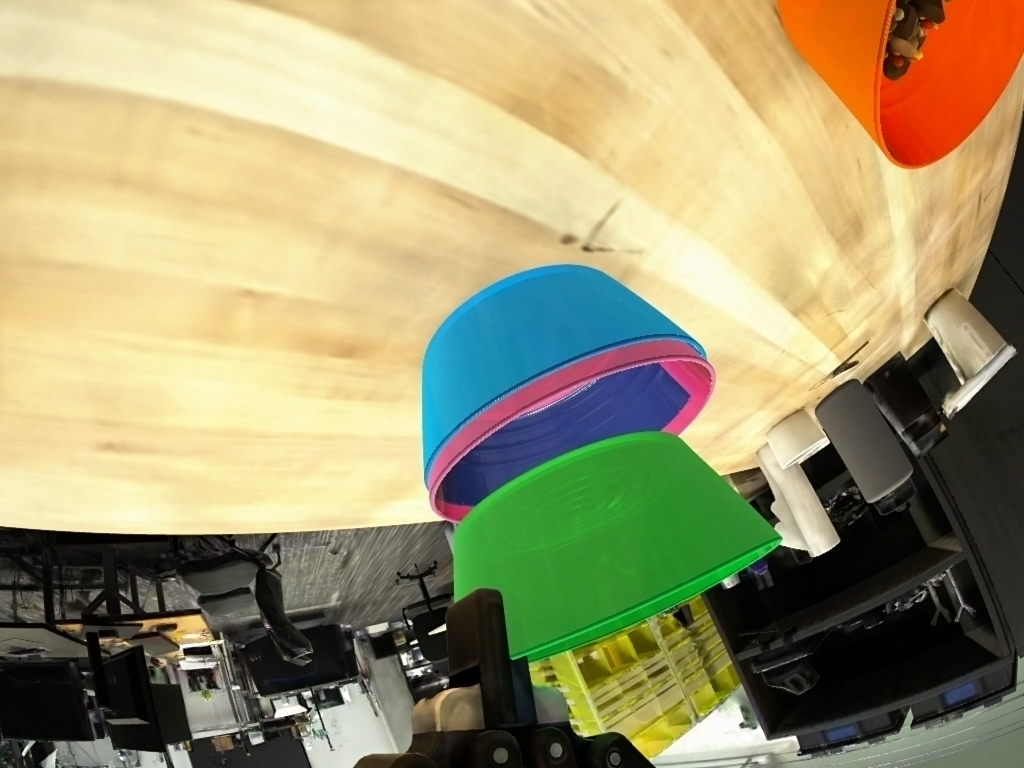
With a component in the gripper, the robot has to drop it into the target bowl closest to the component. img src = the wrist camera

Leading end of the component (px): x=574, y=500
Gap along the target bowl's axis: 14.5 mm
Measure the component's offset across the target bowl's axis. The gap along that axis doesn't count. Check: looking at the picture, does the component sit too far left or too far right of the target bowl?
Too far left
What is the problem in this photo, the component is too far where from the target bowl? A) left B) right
A
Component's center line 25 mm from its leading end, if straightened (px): x=601, y=560
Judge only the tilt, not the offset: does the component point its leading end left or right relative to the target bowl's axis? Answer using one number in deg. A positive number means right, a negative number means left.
1
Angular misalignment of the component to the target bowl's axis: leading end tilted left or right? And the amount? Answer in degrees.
1 deg right
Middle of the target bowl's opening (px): x=581, y=456
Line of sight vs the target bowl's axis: 72 deg
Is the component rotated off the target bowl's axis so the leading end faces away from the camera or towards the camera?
Away
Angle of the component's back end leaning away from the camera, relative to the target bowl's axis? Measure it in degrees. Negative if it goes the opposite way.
-5
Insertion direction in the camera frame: [-0.36, -0.79, 0.49]
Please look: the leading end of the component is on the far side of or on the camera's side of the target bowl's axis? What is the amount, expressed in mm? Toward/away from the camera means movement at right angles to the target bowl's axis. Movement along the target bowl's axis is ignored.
0.4 mm to the far side
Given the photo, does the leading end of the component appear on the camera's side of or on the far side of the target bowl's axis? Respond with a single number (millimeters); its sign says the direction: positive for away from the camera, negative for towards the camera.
0.4
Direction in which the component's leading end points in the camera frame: [-0.32, -0.76, 0.57]
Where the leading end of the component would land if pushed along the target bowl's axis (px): x=558, y=467
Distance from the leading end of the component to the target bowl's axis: 9.6 mm
